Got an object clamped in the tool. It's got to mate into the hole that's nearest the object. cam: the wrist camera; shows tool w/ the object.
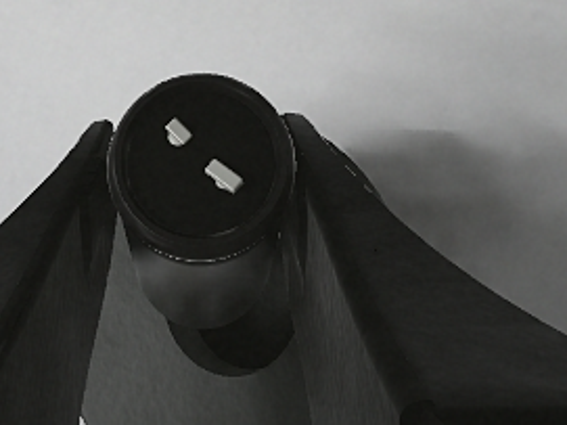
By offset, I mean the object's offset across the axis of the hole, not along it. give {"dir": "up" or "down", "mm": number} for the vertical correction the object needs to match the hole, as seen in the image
{"dir": "down", "mm": 6}

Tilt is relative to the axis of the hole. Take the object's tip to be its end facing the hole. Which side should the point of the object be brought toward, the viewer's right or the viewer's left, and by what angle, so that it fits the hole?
The viewer's right, 11°

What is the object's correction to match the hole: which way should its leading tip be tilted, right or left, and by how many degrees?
Right, 11 degrees

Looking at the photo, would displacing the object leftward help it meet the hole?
No

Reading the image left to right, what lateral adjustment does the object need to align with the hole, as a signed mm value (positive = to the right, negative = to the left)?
+5 mm

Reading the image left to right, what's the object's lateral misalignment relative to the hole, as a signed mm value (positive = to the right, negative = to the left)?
-5 mm

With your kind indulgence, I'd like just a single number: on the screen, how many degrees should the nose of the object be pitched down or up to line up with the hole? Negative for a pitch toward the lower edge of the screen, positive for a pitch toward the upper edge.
+11°

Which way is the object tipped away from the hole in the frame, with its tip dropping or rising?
dropping

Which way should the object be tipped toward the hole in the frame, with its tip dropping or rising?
rising
